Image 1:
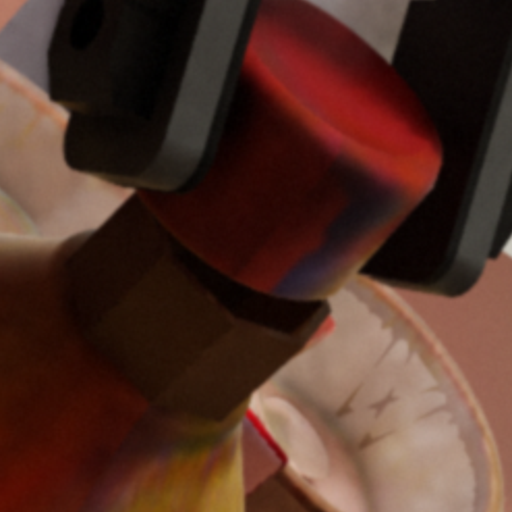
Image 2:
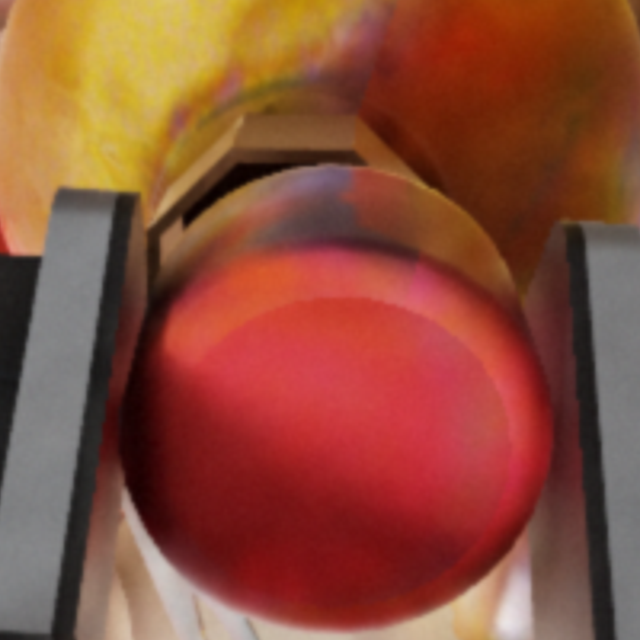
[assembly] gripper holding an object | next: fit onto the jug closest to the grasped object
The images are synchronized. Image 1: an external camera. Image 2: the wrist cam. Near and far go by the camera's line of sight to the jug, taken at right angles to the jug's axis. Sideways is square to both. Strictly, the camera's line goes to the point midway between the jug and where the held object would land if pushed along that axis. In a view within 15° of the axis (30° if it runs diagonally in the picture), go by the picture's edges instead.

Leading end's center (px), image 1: (229, 198)
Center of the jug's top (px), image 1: (240, 248)
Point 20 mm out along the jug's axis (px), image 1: (344, 149)
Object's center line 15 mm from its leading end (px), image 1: (299, 113)
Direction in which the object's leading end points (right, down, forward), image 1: [-0.62, 0.67, 0.42]
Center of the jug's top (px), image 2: (292, 290)
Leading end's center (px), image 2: (333, 340)
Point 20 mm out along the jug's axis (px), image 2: (278, 367)
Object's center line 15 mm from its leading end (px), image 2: (338, 416)
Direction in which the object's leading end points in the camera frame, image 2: [-0.06, -0.29, 0.96]
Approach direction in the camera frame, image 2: [0.00, -0.21, 0.98]
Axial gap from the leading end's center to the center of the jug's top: 4.1 mm
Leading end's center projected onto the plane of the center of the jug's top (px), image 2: (334, 325)
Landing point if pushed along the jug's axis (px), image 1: (209, 219)
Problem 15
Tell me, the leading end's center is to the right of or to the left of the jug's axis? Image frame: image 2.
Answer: Right
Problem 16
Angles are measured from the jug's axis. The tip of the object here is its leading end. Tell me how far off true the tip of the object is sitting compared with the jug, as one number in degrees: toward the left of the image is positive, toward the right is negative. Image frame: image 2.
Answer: 4°
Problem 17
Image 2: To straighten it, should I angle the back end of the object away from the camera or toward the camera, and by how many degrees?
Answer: Toward the camera, 4 degrees
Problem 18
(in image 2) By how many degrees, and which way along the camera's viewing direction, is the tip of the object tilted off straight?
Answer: 4° toward the camera
